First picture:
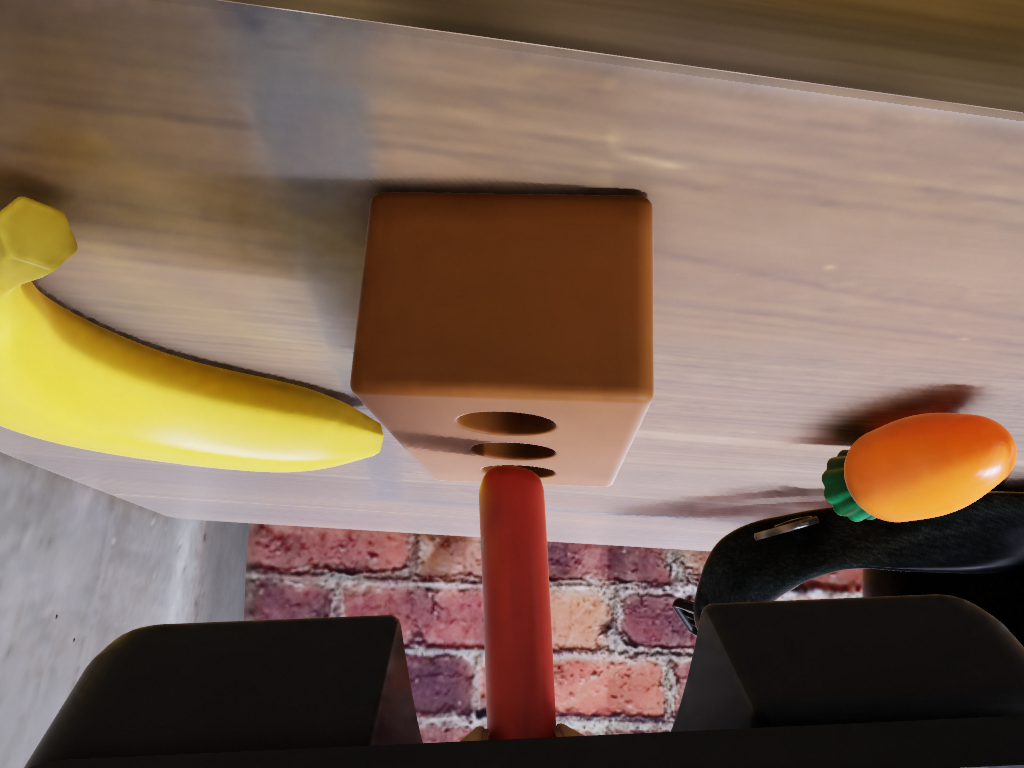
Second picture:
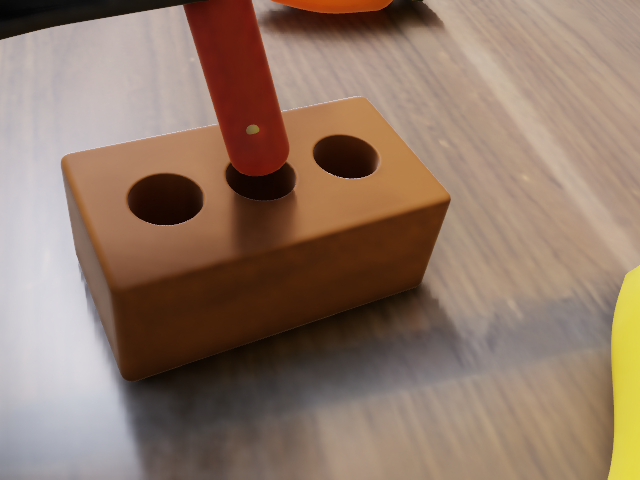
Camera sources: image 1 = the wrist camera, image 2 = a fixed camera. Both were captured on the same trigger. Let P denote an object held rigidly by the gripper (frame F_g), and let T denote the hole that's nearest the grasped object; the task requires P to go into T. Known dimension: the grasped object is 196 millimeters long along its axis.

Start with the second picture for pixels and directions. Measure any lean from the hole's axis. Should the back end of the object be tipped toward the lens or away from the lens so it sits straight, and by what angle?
Away from the lens, 6°
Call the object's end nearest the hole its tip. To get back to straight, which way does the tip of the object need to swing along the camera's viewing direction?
Toward the camera
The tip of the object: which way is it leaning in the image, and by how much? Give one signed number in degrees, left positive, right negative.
-15°
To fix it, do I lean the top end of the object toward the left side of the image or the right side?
Right side
